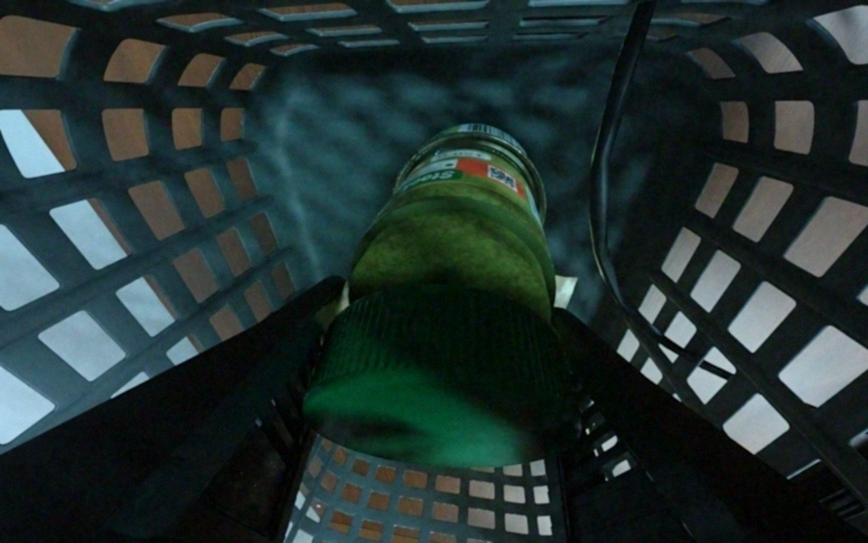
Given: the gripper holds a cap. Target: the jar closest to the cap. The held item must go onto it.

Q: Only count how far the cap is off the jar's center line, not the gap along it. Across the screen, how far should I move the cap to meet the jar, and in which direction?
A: 1.2 mm to the left

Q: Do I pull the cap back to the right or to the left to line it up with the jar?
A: left

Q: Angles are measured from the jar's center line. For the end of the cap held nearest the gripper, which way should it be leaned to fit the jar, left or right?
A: left

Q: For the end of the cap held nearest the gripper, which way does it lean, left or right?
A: right

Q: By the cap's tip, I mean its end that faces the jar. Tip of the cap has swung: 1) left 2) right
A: 1

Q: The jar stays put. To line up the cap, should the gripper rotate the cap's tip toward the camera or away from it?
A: Rotate the tip 10° away from the camera.

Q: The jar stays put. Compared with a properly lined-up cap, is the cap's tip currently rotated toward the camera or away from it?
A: The tip is rotated 10° toward the camera.

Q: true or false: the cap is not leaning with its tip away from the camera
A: true

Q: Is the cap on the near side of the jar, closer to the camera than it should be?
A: No

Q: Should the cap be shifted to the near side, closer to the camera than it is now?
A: Yes
